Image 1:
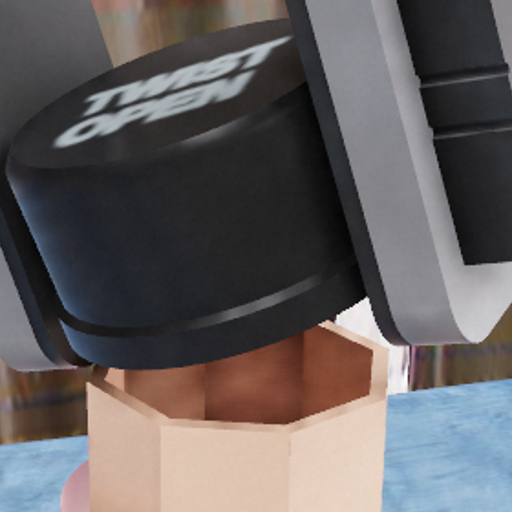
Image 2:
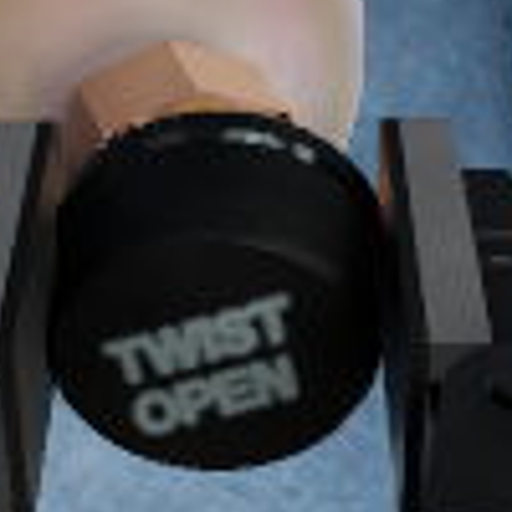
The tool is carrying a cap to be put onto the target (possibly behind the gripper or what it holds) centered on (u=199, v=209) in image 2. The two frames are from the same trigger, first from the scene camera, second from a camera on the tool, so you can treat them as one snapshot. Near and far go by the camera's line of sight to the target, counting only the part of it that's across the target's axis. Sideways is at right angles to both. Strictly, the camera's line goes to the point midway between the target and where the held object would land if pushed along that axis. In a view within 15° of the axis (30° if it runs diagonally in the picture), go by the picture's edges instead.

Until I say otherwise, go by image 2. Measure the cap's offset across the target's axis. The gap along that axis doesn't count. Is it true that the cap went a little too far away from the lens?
No

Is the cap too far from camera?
No

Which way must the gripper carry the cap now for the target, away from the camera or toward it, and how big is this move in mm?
Away from the camera, 0.6 mm.

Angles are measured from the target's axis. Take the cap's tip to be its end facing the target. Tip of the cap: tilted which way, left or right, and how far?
19.2° to the right

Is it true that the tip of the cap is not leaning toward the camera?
No
